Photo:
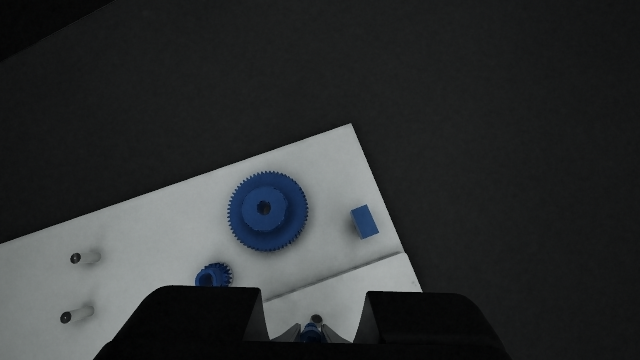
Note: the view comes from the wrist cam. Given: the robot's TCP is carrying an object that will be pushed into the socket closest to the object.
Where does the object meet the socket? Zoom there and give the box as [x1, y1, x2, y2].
[270, 260, 370, 360]
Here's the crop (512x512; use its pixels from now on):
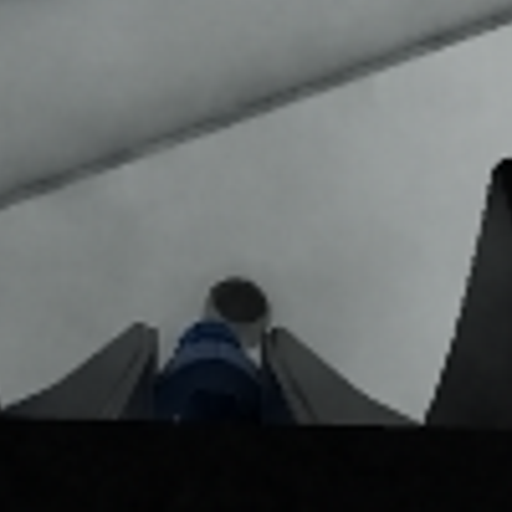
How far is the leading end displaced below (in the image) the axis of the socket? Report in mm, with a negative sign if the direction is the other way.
0
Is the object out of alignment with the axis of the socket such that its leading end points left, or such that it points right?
Left
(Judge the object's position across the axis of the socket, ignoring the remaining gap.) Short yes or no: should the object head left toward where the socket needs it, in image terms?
No
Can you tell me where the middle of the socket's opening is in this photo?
(235, 316)
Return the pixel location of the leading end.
(208, 356)
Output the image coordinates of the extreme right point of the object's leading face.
(243, 356)
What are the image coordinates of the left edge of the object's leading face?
(174, 356)
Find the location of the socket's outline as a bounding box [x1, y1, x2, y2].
[202, 279, 269, 353]
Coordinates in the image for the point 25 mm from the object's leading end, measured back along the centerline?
(205, 414)
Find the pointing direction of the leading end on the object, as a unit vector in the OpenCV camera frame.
[-0.02, 0.29, 0.96]
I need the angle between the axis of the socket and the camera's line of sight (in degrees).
14°
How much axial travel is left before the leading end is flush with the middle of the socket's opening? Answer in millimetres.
Unclear when looking along the axis: probably 0 to 21 mm. A look from the side would settle it.
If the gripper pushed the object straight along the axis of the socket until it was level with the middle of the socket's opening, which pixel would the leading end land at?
(219, 317)
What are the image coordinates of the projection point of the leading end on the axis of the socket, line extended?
(226, 354)
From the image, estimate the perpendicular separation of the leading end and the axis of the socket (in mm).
2 mm
